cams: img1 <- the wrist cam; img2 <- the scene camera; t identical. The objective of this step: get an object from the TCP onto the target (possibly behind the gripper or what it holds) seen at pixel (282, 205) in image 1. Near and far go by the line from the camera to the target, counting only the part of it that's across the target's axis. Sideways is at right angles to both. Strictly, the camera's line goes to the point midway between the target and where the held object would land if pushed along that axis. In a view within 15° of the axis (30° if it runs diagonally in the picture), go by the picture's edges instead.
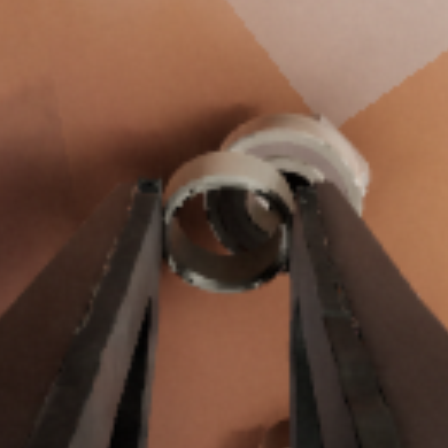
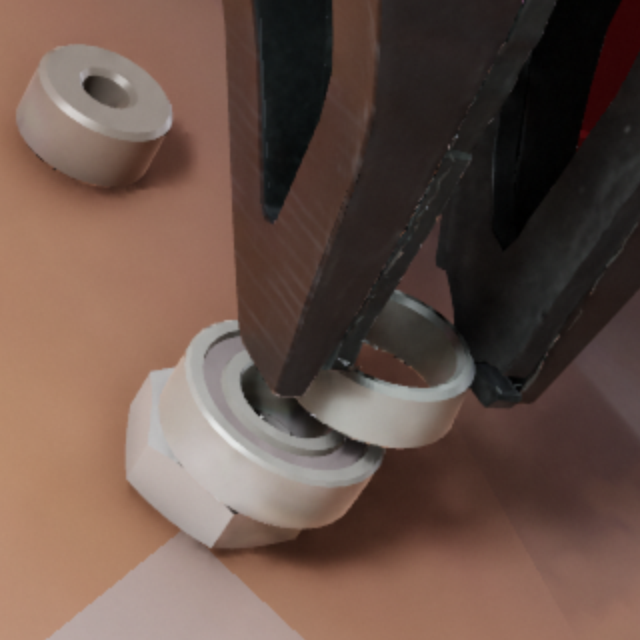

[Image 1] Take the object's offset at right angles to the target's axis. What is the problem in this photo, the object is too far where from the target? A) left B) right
A

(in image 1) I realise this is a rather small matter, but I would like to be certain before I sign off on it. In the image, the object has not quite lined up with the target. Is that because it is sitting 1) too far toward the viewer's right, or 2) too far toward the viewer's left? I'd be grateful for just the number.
2

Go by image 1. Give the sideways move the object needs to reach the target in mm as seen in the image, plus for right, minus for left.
+7.0 mm

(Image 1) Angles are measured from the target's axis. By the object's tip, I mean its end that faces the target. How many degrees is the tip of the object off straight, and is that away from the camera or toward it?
5°, toward the camera

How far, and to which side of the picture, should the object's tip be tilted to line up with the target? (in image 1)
7° to the right

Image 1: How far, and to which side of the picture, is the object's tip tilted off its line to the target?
7° to the left
